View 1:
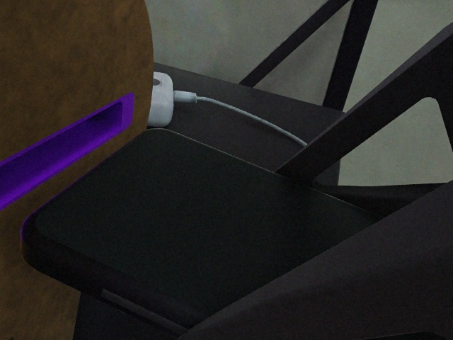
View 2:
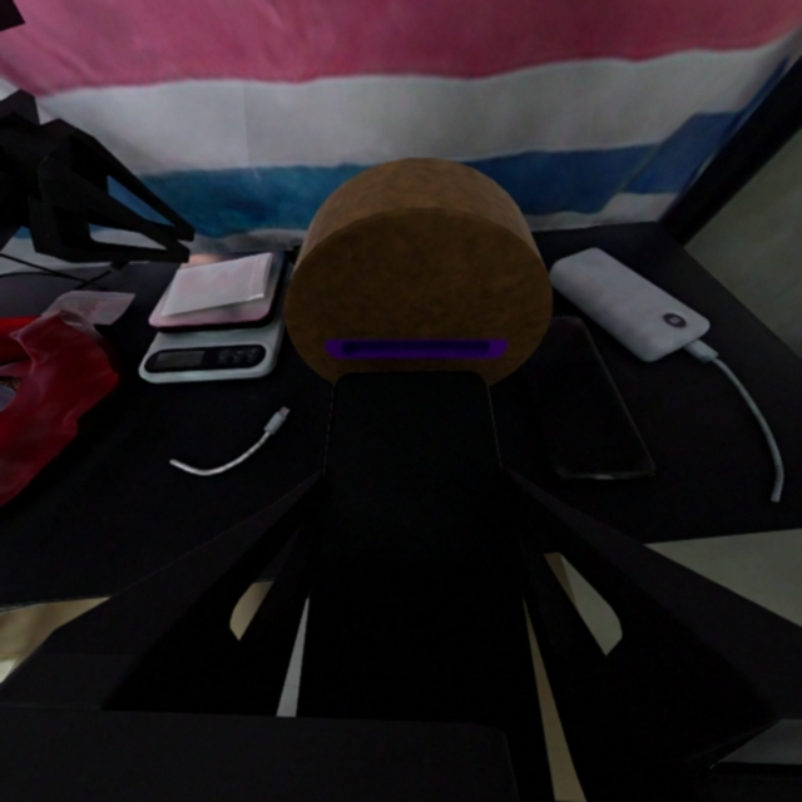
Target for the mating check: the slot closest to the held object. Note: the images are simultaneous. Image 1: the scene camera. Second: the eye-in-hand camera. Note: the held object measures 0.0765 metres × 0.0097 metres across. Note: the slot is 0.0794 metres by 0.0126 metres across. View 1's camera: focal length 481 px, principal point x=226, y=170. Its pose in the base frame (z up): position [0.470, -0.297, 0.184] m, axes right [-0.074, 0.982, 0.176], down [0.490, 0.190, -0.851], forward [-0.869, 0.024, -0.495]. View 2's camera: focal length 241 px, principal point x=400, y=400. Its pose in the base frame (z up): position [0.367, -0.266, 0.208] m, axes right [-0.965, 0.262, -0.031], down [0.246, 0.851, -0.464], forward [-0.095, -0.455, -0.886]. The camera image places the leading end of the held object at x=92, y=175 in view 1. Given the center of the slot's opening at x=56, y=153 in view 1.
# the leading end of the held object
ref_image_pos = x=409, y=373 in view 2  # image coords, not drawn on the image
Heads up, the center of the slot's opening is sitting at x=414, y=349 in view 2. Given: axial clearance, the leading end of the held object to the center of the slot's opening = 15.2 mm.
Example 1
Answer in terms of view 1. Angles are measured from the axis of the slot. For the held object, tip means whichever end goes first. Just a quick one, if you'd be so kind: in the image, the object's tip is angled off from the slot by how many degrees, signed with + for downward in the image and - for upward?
-3.2°
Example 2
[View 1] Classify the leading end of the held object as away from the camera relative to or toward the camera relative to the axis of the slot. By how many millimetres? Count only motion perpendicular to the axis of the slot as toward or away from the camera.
Toward, 2 mm
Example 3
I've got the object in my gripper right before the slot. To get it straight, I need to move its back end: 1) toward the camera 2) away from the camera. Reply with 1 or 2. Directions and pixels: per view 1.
1
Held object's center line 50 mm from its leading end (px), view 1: x=245, y=241
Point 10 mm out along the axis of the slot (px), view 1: x=83, y=163
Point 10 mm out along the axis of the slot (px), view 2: x=415, y=364
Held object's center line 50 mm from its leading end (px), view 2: x=412, y=474
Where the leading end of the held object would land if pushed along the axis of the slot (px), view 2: x=409, y=350
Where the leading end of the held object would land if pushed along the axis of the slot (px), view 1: x=49, y=159
